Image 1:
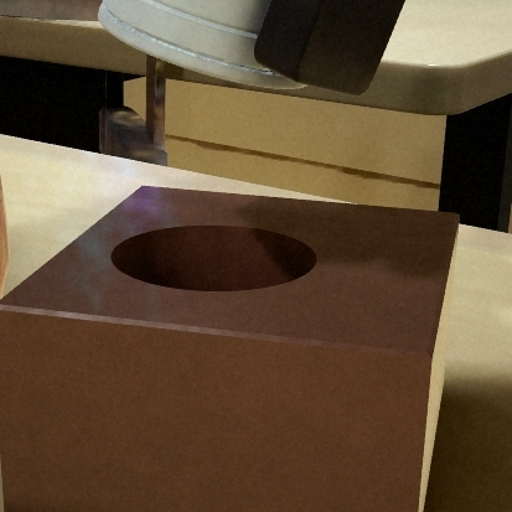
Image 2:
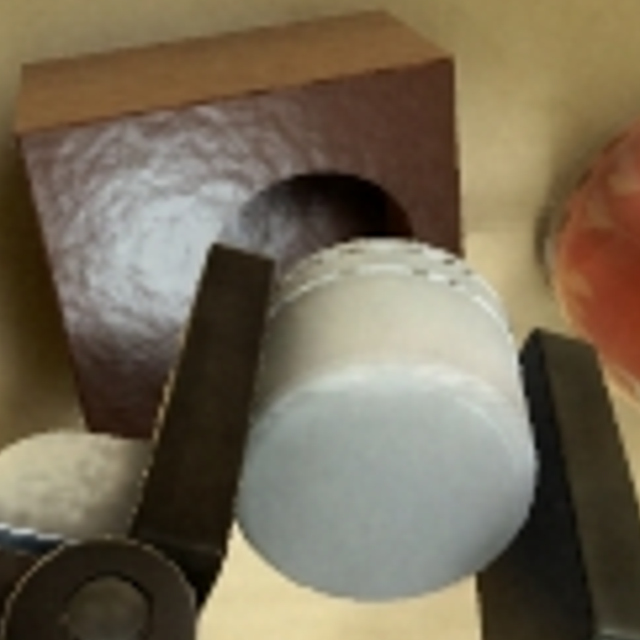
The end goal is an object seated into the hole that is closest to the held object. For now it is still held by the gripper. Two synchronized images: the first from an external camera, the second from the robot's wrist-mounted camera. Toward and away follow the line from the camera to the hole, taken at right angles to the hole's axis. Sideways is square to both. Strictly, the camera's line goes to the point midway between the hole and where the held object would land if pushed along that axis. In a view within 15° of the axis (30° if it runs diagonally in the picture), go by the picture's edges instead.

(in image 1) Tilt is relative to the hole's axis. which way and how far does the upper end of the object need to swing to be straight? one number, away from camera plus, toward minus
+4°

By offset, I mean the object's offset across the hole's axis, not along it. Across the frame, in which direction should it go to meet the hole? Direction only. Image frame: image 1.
right

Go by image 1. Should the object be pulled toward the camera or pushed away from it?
pushed

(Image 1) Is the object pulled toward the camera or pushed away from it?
pulled

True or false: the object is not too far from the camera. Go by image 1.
True

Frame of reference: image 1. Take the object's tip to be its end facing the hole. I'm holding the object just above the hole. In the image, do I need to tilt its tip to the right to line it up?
Yes

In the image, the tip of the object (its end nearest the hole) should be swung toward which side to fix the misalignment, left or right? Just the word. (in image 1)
right

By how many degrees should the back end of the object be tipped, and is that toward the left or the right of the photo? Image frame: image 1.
15°, toward the left.
